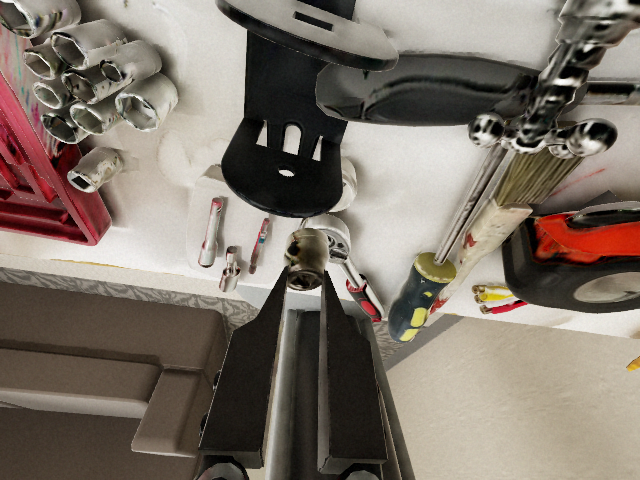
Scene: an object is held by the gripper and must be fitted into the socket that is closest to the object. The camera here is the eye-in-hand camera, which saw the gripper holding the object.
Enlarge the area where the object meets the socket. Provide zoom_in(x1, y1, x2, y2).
zoom_in(240, 160, 400, 320)
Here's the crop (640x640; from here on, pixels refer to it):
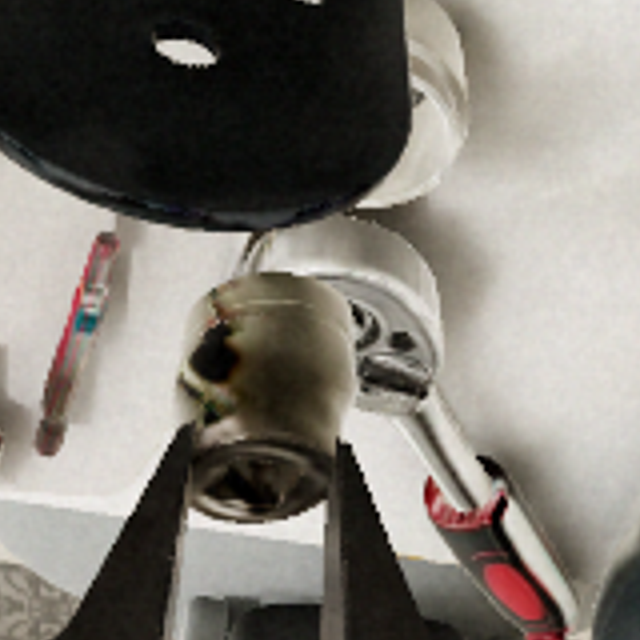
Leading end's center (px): (269, 325)
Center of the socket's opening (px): (368, 140)
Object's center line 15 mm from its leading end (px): (261, 430)
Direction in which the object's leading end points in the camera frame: [0.02, -0.74, 0.67]
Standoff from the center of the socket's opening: 29.1 mm
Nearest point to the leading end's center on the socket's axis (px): (367, 302)
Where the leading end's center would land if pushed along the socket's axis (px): (283, 164)
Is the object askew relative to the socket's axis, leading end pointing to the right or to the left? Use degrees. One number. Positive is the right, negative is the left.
-0.7
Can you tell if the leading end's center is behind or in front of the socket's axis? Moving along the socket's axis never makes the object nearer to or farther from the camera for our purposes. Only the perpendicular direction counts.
Behind
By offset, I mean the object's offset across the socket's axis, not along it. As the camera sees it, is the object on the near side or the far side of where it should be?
the far side
